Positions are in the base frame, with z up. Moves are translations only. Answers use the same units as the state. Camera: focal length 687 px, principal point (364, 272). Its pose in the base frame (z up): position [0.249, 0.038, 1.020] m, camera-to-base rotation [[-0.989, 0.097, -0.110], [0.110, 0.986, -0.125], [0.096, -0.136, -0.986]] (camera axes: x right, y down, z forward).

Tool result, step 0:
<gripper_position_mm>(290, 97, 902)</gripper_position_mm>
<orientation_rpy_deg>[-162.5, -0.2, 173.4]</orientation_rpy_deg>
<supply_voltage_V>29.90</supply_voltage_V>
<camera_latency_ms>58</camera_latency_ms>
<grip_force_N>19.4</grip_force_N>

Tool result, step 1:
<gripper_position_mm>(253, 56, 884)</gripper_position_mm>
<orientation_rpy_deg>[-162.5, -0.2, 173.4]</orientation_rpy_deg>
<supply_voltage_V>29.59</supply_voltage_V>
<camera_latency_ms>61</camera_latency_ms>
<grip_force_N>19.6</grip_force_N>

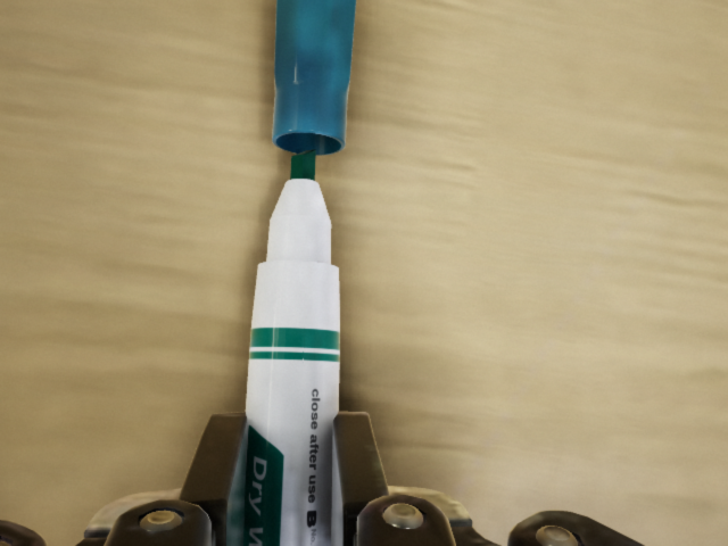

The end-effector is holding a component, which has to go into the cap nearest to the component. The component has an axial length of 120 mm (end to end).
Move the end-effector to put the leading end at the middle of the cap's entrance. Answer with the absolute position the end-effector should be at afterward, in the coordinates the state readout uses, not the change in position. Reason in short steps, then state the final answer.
Now at (253, 56, 884)
Move by (0, 0, 2)
x: 253 + 0 = 253
y: 56 + 0 = 56
z: 884 + 2 = 886
=> (253, 56, 886)

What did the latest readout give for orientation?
[-162.5, -0.2, 173.4]

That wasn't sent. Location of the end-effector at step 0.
(290, 97, 902)
